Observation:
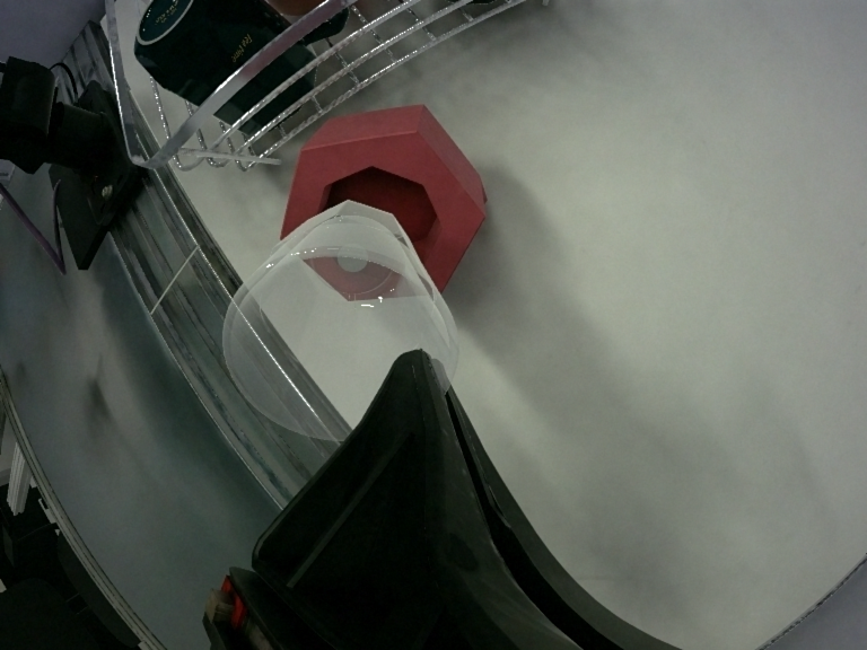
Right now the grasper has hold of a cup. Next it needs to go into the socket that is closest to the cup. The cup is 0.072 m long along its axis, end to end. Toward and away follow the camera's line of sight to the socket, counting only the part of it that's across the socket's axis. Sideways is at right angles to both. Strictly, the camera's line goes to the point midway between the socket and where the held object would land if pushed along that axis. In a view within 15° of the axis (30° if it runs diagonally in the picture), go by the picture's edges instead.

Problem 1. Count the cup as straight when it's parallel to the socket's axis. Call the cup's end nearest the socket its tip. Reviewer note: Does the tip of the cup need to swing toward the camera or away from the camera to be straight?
The tip needs to swing 13° toward the camera.

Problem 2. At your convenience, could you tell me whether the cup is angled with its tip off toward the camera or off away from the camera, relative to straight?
Away

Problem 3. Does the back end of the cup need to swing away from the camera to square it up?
Yes

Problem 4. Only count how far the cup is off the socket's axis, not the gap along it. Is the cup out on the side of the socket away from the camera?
Yes

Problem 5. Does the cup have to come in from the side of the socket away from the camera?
Yes

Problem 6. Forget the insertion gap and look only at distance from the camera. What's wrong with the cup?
Too far from the camera.

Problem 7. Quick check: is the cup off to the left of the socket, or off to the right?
It's off to the left.

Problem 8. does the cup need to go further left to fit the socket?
no

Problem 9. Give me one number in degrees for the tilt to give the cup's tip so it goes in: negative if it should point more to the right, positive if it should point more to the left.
-4°

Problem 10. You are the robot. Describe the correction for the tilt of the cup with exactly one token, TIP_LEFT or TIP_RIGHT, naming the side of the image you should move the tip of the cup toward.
TIP_RIGHT

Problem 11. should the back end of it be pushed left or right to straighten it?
left
